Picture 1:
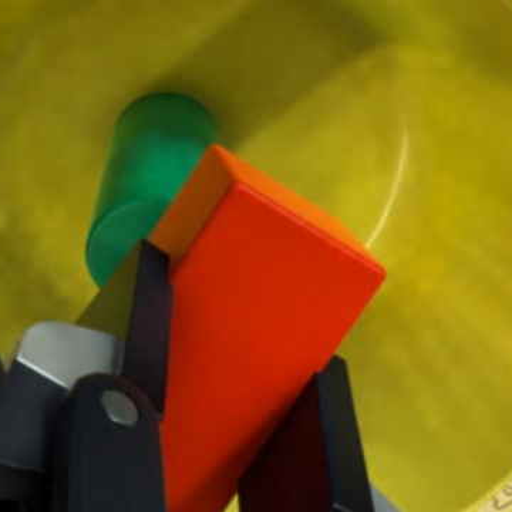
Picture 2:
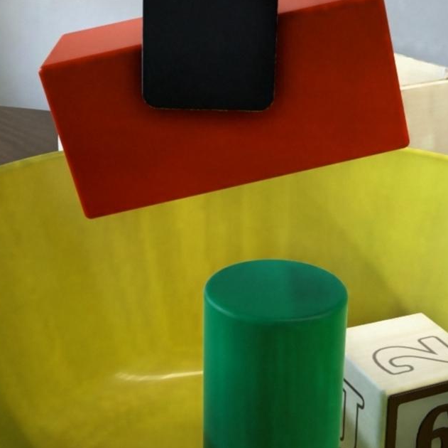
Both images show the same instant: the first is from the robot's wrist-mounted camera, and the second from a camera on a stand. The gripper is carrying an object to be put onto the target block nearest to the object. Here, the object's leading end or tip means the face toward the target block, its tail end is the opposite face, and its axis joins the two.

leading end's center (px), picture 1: (186, 316)
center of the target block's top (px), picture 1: (153, 258)
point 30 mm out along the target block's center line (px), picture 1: (143, 346)
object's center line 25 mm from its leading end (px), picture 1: (203, 377)
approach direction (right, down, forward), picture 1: [0.01, -0.42, 0.91]
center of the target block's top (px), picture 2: (276, 286)
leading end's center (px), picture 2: (247, 161)
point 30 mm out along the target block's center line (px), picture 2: (283, 141)
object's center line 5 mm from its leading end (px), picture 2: (241, 137)
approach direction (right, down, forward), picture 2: [-0.06, 0.95, 0.30]
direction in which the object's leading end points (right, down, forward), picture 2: [0.19, 0.92, 0.34]
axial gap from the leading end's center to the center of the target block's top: 24.4 mm
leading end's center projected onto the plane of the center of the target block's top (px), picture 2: (243, 276)
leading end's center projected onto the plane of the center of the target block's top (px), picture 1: (189, 247)
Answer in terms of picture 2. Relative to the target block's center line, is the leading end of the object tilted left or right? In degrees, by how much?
right, 15°
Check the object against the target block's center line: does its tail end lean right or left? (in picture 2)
left
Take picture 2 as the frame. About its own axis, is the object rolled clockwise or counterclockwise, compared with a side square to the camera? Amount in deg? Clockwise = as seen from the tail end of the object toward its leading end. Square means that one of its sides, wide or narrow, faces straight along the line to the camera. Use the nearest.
clockwise, 2°
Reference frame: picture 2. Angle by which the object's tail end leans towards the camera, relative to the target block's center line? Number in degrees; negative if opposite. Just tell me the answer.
+2
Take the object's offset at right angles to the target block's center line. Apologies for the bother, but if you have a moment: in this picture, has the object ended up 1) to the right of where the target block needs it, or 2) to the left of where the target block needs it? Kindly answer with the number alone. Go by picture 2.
2
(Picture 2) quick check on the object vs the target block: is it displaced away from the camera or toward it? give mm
away from the camera, 4.3 mm
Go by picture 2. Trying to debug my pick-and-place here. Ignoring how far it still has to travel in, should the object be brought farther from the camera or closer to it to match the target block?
Closer
